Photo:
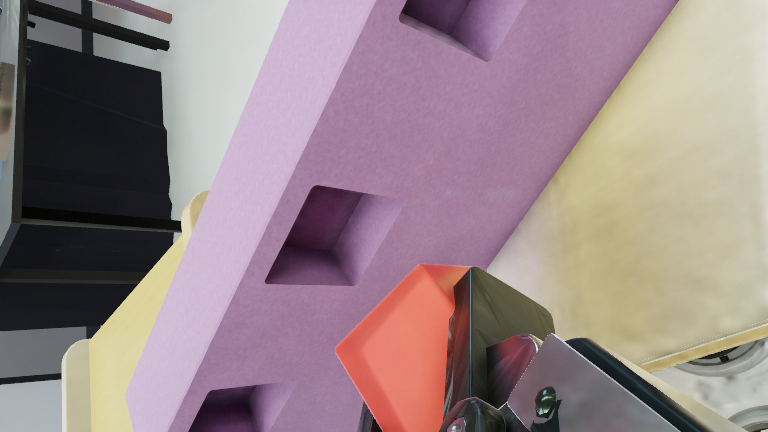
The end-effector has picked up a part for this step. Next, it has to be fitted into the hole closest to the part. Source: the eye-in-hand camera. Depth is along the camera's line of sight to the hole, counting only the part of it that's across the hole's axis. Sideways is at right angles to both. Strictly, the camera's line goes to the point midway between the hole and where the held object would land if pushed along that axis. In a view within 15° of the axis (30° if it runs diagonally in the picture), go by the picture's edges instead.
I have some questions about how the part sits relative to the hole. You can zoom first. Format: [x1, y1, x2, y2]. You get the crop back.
[160, 90, 490, 420]
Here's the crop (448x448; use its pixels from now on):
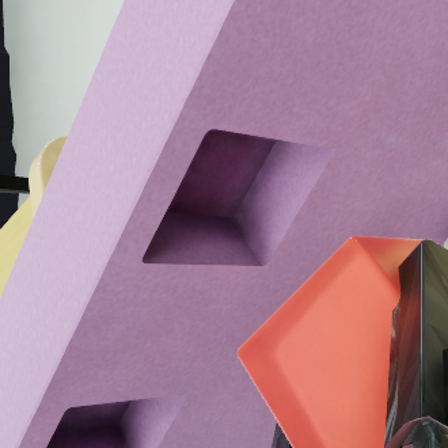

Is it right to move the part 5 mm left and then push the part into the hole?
Not yet. Swing the part's rear end 13.0 degrees closer to the camera, pivoting on its leading end. Twist it 9.6 degrees counterclockwise, as seen from its rear end. Then make that move, and slide it straight in.

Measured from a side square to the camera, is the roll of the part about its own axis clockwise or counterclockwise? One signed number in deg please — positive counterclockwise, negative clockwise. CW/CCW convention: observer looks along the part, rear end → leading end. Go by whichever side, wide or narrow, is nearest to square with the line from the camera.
26.3

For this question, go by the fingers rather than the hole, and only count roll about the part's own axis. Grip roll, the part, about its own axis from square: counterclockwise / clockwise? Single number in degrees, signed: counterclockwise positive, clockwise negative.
-10.5
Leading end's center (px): [336, 291]
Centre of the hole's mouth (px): [240, 204]
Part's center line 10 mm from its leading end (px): [369, 338]
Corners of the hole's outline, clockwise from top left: [208, 128], [335, 149], [265, 266], [139, 263]
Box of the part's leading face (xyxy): [231, 231, 431, 351]
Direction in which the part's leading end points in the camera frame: [-0.54, -0.72, 0.45]
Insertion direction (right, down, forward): [-0.48, -0.60, 0.63]
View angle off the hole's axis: 49.8 degrees
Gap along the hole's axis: 29 mm
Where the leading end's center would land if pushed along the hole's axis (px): [262, 189]
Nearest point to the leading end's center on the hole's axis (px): [311, 309]
